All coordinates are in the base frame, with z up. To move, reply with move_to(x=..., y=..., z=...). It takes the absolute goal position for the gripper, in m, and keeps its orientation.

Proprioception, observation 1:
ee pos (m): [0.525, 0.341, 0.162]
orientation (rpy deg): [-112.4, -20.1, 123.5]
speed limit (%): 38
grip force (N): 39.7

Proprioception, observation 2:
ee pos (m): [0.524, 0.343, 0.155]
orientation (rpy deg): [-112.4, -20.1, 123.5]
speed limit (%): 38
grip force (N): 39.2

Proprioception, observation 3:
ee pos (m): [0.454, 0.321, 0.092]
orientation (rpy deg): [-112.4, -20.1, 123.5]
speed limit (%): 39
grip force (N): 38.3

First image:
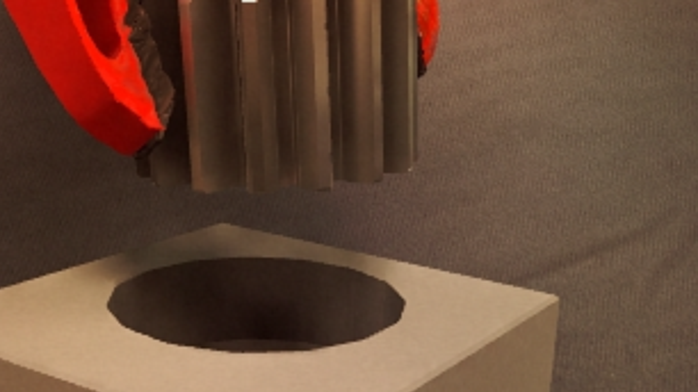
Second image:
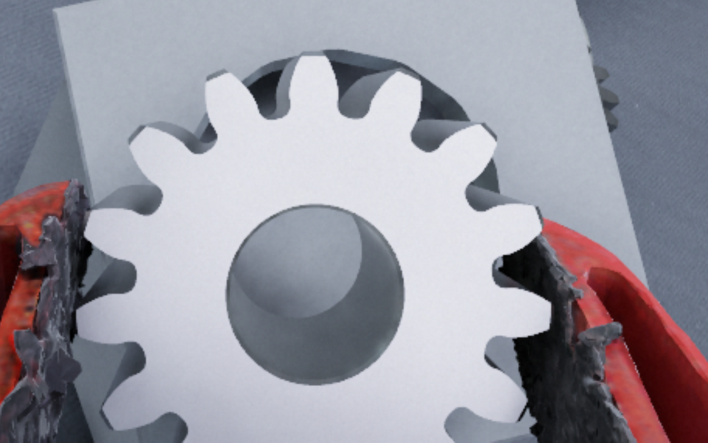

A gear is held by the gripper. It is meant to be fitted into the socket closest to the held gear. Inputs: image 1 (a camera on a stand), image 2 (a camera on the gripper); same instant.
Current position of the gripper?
[0.454, 0.321, 0.092]
